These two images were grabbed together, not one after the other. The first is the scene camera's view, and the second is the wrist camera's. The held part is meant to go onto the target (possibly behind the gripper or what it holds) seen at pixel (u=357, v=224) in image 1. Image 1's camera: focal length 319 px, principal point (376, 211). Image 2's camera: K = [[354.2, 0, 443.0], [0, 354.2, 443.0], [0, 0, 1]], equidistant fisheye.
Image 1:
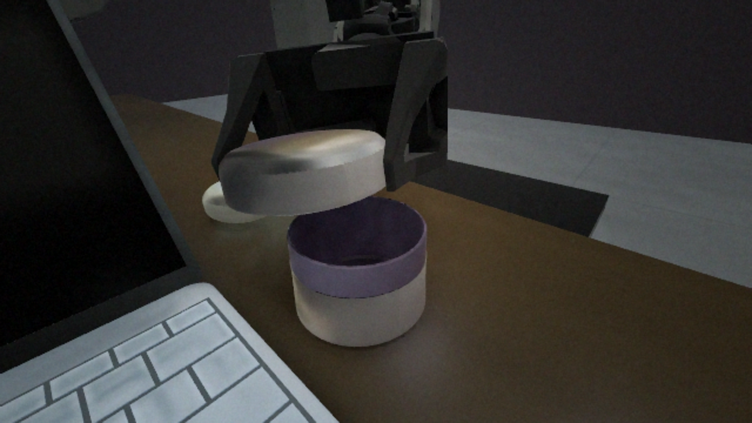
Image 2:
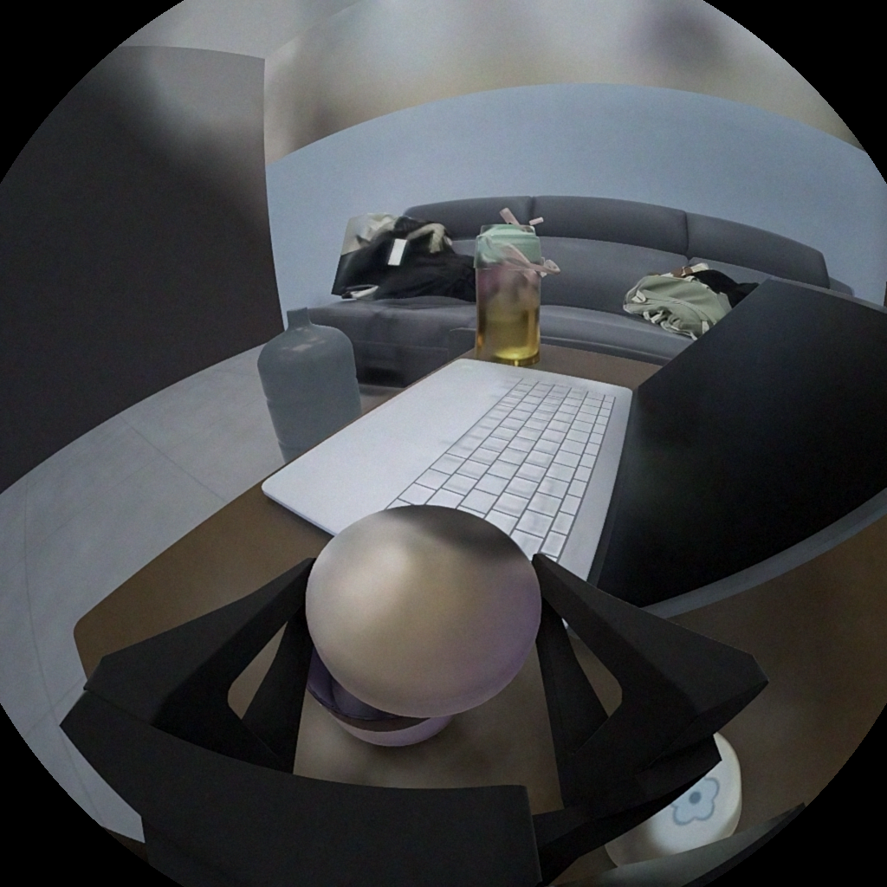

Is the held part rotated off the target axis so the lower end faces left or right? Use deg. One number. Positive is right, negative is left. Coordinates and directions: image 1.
3.5
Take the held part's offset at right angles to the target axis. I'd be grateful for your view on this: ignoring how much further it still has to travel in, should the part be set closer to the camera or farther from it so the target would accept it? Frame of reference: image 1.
closer
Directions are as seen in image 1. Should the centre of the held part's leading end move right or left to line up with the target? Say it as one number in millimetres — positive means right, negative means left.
18.2
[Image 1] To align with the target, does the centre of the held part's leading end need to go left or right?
Right
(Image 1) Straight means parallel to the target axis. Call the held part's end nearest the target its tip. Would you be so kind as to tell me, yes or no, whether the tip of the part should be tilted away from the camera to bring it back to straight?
Yes
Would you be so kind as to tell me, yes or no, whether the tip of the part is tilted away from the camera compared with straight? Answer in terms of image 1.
No
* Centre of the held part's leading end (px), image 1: (312, 184)
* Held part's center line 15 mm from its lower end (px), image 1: (306, 150)
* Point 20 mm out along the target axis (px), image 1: (355, 184)
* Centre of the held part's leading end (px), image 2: (423, 611)
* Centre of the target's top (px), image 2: (375, 639)
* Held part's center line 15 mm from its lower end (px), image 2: (423, 587)
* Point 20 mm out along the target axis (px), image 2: (363, 612)
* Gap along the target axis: 19.2 mm
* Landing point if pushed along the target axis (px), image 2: (428, 638)
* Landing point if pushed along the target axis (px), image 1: (317, 222)
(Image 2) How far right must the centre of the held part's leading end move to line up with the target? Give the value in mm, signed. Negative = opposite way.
-18.5
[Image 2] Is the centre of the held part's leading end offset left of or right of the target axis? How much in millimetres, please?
Right, 18.5 mm
